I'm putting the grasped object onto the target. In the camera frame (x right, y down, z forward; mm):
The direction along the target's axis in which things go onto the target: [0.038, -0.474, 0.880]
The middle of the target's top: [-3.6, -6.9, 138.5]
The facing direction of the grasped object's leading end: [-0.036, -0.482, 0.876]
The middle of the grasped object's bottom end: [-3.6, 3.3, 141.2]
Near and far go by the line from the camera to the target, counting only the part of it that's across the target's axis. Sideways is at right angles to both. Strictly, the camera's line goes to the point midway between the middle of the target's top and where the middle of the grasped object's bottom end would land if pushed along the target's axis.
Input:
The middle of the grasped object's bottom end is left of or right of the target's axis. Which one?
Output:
right
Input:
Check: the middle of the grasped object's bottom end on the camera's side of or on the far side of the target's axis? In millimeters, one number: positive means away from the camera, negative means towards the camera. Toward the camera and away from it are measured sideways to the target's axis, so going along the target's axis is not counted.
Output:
10
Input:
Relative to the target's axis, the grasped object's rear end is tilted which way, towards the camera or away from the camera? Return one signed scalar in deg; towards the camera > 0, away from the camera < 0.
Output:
0.0
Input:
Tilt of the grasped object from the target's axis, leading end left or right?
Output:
left
